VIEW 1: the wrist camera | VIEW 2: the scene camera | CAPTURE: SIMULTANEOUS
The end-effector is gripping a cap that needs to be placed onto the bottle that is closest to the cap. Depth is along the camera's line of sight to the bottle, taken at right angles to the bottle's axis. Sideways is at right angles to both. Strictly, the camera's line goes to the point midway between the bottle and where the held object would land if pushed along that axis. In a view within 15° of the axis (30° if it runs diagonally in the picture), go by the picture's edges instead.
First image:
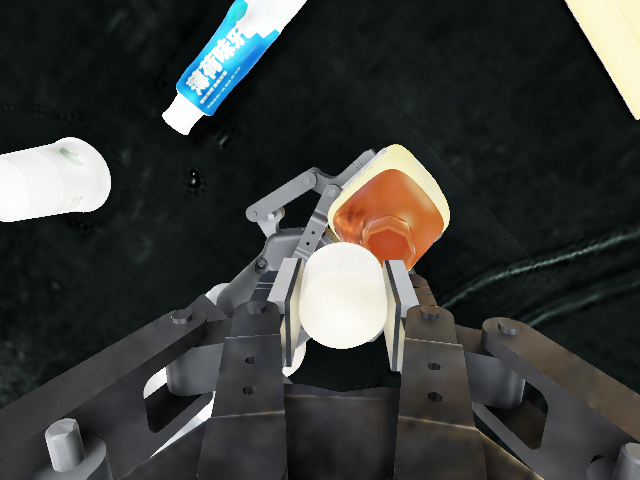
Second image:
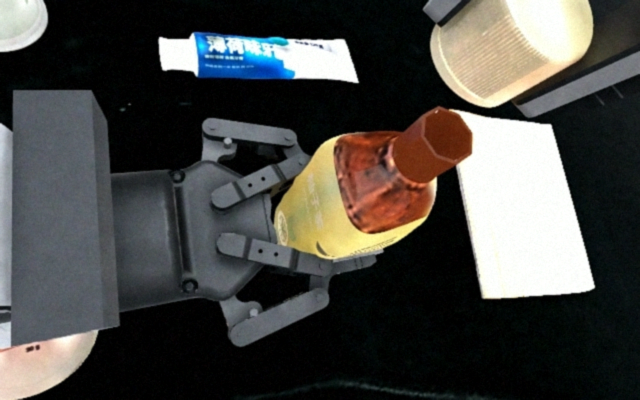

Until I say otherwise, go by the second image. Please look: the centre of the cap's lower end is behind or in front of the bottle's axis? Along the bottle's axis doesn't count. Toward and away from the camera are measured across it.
in front
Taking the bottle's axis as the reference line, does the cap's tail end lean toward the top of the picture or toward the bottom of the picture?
down
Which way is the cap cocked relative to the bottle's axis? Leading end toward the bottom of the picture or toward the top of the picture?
up
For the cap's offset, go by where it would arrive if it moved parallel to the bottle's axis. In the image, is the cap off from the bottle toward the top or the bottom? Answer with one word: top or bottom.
top
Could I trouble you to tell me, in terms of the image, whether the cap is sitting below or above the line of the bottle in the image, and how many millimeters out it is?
Above, 15 mm
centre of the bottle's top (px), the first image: [387, 252]
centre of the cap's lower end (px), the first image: [343, 278]
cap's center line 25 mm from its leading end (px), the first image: [343, 312]
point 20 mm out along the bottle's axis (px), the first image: [386, 267]
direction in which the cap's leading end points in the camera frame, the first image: [0.06, -0.36, 0.93]
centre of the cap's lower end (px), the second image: [471, 59]
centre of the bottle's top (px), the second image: [447, 134]
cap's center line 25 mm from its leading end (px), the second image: [551, 4]
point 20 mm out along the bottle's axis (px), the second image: [486, 107]
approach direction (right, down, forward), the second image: [-0.31, 0.29, 0.90]
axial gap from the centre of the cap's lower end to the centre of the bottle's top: 31 mm
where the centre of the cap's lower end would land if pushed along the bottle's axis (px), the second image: [414, 112]
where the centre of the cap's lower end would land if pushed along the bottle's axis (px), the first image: [351, 254]
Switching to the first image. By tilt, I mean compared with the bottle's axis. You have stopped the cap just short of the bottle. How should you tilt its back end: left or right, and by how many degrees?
Left, 7°
